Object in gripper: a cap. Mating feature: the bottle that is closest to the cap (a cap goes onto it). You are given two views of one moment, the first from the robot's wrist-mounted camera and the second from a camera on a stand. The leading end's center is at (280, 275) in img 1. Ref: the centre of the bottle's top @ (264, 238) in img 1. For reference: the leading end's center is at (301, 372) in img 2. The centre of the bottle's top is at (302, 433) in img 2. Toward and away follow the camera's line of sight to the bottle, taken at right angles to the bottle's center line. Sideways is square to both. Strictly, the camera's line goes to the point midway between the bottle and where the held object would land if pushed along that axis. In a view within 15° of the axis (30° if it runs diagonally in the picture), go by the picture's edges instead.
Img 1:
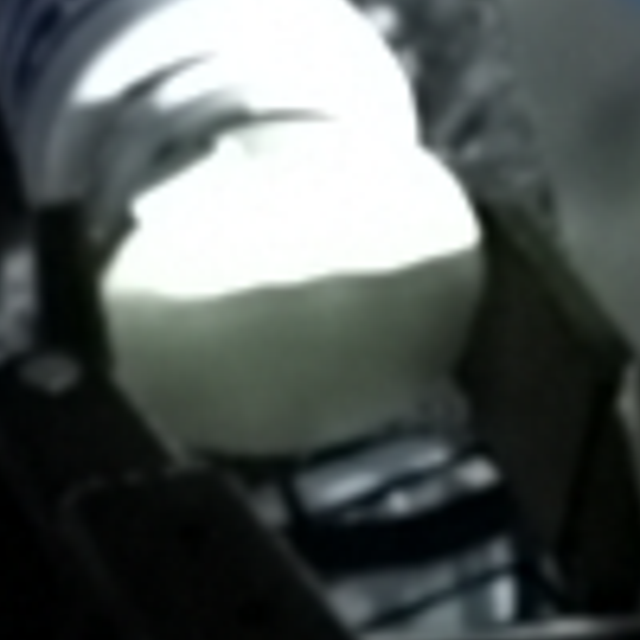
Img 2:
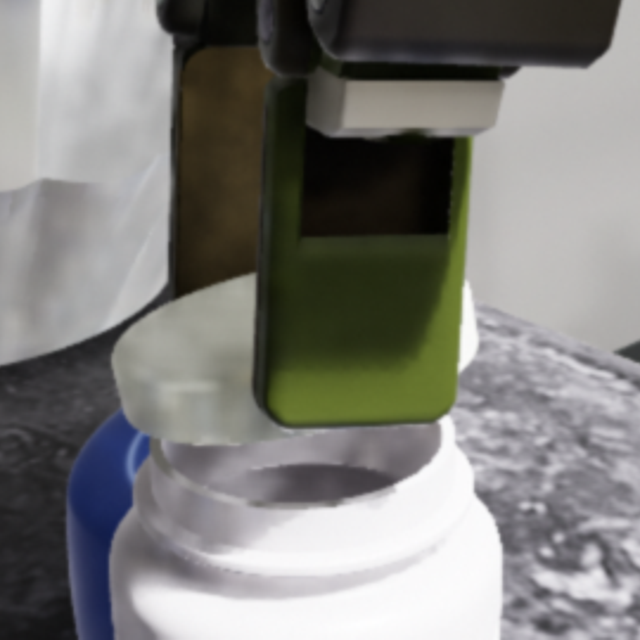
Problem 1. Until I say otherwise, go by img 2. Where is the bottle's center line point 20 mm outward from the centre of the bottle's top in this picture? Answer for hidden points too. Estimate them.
(298, 280)
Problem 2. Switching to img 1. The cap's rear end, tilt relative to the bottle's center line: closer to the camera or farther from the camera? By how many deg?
farther, 3°
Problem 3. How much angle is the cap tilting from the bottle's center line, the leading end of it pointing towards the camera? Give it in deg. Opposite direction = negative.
3
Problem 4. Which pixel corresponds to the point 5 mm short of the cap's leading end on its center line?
(287, 306)
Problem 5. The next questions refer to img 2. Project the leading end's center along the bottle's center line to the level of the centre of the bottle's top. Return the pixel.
(302, 431)
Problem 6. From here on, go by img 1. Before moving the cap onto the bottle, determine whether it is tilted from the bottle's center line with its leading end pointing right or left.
right
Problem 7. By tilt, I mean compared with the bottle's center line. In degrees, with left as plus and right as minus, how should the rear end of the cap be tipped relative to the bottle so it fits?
-11°
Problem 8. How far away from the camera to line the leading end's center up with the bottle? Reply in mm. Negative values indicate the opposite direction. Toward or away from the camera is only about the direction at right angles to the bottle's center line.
0
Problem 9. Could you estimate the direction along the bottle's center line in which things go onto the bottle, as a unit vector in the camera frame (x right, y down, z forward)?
[-0.18, -0.52, 0.84]
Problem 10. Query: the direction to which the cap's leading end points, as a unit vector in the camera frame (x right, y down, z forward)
[-0.03, -0.64, 0.77]
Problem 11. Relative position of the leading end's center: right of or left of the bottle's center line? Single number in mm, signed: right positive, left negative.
0
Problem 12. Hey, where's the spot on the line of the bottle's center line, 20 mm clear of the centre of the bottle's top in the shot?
(320, 340)
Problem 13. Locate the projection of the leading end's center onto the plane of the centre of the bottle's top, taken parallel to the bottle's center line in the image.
(260, 237)
